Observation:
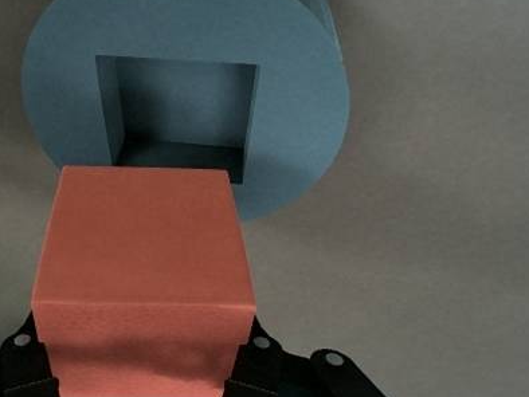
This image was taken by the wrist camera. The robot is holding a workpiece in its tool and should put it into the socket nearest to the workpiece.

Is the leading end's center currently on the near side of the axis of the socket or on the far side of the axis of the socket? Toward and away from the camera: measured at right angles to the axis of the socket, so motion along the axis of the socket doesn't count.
Far side
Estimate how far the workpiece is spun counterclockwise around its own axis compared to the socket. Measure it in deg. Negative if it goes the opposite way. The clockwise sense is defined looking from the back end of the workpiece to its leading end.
-3
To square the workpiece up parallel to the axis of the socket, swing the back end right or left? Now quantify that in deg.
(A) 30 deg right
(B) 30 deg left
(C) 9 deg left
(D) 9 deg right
C
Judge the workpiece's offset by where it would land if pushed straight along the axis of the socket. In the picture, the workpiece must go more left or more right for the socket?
More right
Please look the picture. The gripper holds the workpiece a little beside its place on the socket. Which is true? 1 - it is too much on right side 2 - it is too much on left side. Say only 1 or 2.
2
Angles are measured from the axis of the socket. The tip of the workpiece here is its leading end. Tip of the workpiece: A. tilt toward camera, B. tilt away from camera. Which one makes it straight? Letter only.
A
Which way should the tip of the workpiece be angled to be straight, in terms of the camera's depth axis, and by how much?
Toward the camera, 8°
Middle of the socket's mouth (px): (175, 125)
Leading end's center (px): (144, 225)
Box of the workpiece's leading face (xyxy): [63, 164, 228, 274]
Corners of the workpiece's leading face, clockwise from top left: (63, 164), (228, 168), (209, 274), (75, 271)
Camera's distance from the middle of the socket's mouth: 18.4 cm
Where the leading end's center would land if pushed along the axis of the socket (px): (157, 171)
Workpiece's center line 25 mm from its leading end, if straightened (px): (131, 277)
